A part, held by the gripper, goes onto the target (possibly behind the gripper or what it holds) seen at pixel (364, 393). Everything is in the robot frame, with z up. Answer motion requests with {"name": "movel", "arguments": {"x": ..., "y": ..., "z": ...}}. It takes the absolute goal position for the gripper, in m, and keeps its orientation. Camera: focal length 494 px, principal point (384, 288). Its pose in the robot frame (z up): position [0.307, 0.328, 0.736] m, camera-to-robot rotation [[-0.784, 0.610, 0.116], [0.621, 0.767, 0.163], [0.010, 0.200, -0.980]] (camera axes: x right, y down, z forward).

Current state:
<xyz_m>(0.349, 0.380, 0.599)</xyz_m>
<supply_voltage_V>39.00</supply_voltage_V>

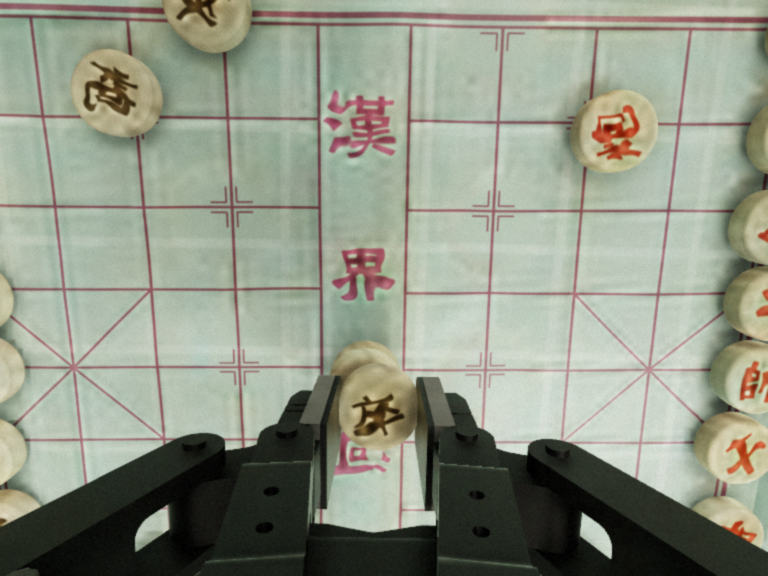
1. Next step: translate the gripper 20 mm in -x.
{"name": "movel", "arguments": {"x": 0.329, "y": 0.380, "z": 0.599}}
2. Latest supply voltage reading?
39.00 V
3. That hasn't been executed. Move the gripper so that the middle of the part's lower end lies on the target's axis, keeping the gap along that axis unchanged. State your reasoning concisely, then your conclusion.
Now at (0.349, 0.380, 0.599)
Move by (0.003, -0.003, 0.000)
x: 0.349 + 0.003 = 0.352
y: 0.380 - 0.003 = 0.377
z: 0.599 + 0.000 = 0.599
Answer: {"name": "movel", "arguments": {"x": 0.352, "y": 0.377, "z": 0.599}}
